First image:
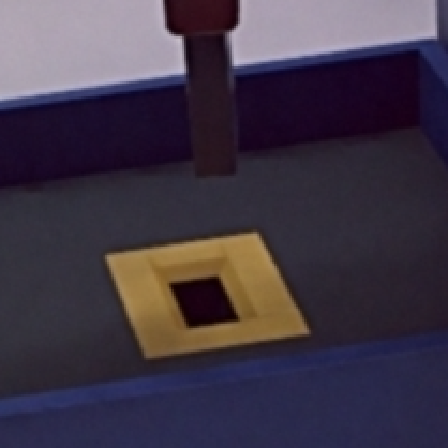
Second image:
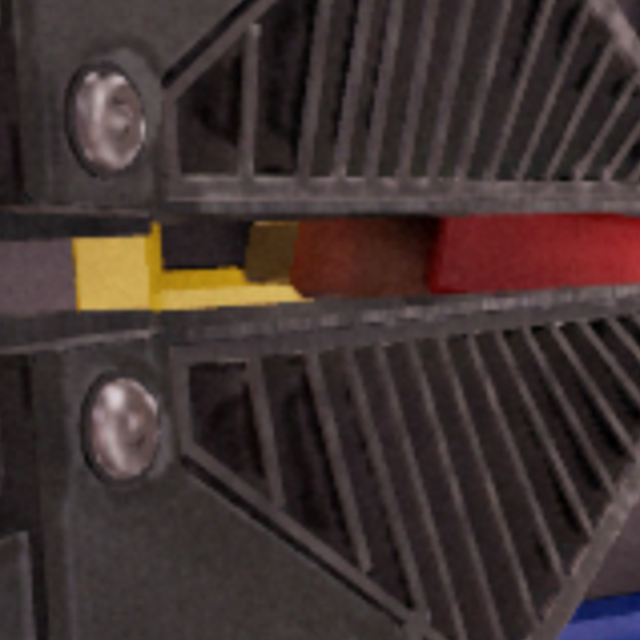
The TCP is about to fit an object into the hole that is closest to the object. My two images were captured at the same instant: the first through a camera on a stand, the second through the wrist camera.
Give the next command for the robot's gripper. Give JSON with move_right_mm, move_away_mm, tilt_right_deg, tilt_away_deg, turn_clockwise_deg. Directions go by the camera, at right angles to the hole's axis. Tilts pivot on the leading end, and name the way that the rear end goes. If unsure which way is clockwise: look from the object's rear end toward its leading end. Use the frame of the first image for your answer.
{"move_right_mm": -2.4, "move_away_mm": -0.5, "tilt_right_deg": 1, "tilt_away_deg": -1, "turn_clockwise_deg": -13}
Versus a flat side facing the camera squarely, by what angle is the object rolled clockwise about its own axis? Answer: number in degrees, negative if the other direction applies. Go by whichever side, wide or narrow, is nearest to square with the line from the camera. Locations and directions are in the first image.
3
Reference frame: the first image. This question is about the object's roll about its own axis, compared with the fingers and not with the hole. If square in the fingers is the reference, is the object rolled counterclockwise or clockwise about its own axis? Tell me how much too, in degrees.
Clockwise, 12 deg
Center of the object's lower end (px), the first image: (217, 156)
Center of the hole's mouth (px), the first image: (204, 292)
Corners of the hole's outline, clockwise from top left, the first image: (157, 268), (224, 258), (252, 316), (182, 327)
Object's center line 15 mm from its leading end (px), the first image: (205, 22)
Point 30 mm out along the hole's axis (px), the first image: (186, 34)
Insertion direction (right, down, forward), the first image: [0.09, 0.85, 0.52]
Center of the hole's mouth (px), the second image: (252, 231)
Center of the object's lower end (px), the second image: (324, 263)
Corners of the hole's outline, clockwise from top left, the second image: (149, 187), (345, 180), (351, 273), (156, 285)
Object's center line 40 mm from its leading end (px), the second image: (543, 259)
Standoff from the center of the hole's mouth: 15.8 mm
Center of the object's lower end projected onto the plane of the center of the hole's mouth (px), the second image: (256, 261)
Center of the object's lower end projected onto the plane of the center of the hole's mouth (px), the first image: (225, 288)
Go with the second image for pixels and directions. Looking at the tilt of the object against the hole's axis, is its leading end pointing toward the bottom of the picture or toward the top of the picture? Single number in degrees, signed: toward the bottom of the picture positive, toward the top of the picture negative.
1
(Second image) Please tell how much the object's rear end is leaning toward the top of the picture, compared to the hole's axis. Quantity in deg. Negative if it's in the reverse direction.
1
